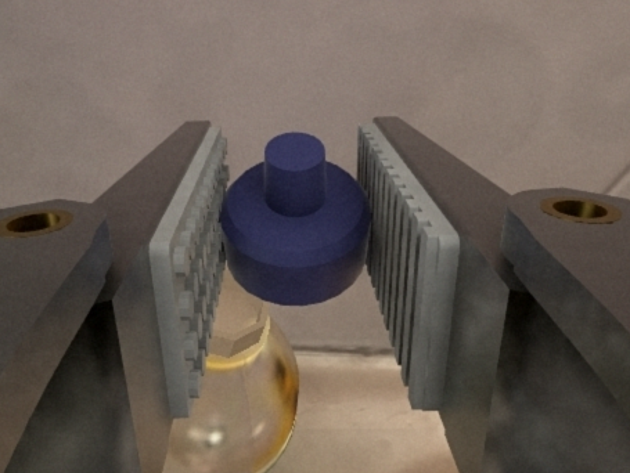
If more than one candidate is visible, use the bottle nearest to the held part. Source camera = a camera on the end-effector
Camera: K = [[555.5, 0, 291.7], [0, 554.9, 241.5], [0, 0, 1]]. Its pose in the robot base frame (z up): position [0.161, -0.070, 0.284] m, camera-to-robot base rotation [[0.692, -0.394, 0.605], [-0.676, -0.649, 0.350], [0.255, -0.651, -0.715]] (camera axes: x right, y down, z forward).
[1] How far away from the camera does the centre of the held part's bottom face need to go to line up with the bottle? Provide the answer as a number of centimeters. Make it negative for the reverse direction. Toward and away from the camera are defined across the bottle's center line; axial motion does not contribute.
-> 0.14

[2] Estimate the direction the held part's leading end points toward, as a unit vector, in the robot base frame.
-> [0.20, -0.18, -0.96]

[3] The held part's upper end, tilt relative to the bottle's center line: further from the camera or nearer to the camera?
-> nearer

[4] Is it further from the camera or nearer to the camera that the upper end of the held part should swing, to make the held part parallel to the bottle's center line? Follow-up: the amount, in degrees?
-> 4° further

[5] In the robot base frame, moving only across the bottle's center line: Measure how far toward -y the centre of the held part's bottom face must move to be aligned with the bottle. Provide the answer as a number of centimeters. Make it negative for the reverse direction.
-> -0.86

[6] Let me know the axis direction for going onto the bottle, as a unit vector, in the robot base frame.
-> [0.00, 0.00, -1.00]
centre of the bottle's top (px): (226, 299)
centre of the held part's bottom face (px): (295, 248)
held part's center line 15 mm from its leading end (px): (295, 185)
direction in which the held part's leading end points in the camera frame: [0.01, 0.66, 0.75]
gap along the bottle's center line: 2.28 cm
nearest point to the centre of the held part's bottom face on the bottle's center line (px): (247, 225)
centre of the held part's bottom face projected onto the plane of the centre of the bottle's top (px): (267, 319)
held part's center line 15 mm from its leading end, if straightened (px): (320, 187)
